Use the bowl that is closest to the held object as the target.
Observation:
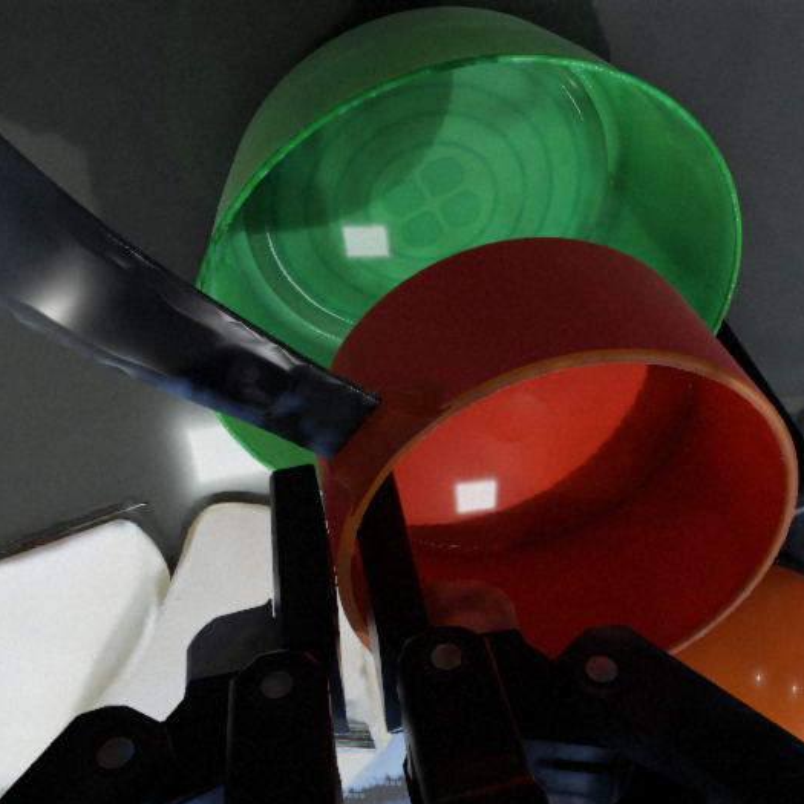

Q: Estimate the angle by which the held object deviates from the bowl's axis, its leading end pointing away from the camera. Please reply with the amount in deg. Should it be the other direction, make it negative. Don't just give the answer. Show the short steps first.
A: If it were straight, the held object would be seen about 48° from end-on
It's seen about 41° from end-on
Its tail end leans 48 - 41 = 7° toward the camera, so its leading end points away from the camera
Answer: 7

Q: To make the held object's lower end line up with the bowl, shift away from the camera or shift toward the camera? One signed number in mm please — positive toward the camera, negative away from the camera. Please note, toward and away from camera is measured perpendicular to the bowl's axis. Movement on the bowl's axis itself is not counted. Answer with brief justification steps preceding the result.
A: Leading end at [503, 404], bowl at [480, 323]
Gap along the axis ≈ 37.0 mm
Pushed straight in, it lands at [452, 278]
Its miss has a component of 52.4 px toward the camera
Scale that way ≈ 3.64 px/mm
Offset = 52.4 / 3.64 = 14.4 mm
Answer: -14.4
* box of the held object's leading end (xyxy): [314, 233, 682, 540]
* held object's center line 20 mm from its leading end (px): [535, 479]
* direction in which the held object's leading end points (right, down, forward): [-0.26, -0.63, 0.73]
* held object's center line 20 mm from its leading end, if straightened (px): [537, 488]
